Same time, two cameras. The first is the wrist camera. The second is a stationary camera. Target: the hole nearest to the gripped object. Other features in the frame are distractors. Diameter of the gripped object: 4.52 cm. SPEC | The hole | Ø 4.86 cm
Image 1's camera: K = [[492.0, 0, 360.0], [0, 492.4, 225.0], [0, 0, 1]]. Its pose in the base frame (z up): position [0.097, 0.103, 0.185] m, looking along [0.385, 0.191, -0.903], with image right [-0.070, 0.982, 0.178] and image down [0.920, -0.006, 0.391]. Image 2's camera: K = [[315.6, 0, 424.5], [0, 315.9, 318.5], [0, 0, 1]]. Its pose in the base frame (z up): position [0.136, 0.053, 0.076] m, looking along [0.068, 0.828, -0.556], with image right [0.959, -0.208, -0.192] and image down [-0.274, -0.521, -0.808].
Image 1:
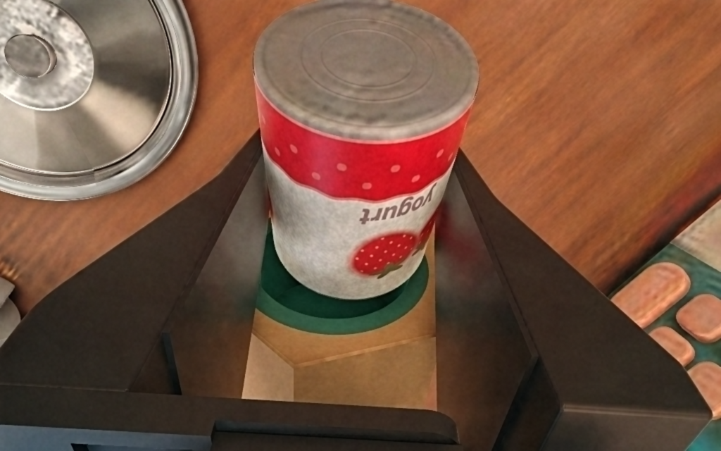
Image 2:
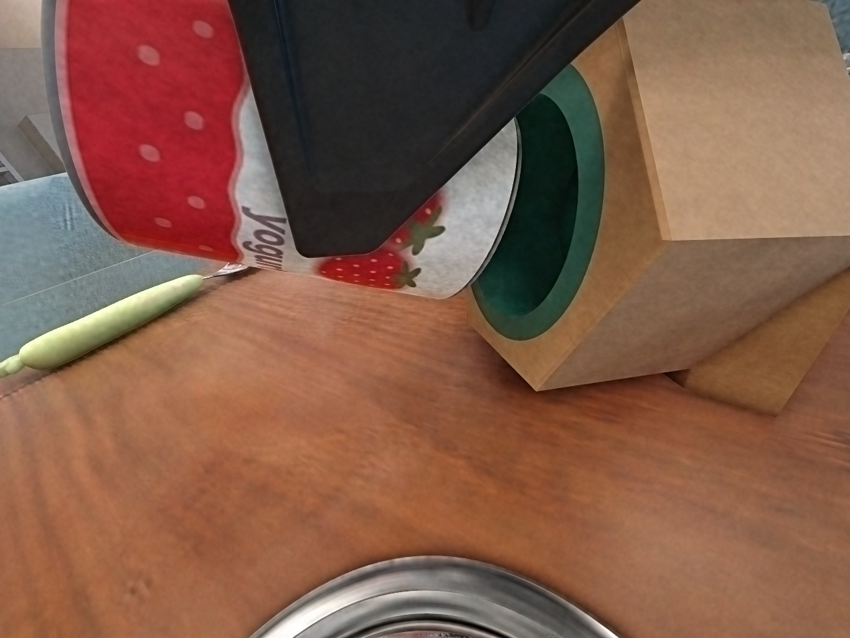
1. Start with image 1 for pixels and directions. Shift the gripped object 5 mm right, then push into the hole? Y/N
No. That move goes the wrong way. Tilt the gripped object's tail end 16° to the far side, pivoting on its leading end. Shift the gripped object 5 mm left. Then slide it straight in.
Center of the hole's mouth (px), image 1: [333, 259]
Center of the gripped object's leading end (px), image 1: [350, 233]
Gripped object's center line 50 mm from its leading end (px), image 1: [363, 100]
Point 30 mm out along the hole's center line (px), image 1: [338, 177]
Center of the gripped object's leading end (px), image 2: [458, 208]
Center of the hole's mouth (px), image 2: [507, 216]
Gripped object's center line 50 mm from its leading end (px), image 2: [217, 131]
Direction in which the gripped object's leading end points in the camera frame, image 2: [0.91, 0.13, 0.40]
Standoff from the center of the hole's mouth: 11 mm
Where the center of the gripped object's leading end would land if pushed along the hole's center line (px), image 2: [499, 208]
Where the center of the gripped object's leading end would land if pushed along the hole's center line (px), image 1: [347, 261]
